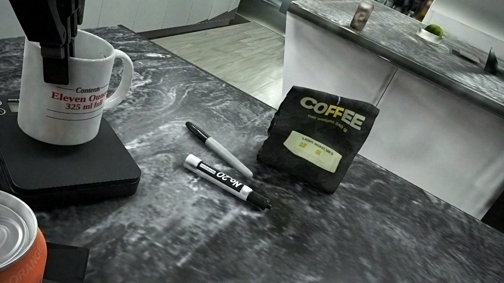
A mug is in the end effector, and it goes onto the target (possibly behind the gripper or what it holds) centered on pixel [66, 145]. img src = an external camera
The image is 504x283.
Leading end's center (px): [59, 125]
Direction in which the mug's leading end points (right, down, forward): [-0.33, 0.83, 0.44]
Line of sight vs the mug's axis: 59°
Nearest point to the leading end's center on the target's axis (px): [68, 134]
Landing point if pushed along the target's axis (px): [57, 136]
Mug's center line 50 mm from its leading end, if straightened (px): [66, 84]

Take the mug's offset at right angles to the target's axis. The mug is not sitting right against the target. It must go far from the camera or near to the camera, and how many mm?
Near to the camera, by 14.6 mm.

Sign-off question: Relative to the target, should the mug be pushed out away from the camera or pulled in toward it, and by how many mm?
In toward the camera, 14.6 mm

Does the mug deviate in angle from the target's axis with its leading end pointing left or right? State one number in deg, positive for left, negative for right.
-1

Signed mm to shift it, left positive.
-11.0 mm

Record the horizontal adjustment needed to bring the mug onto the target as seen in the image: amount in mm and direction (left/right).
11.0 mm right
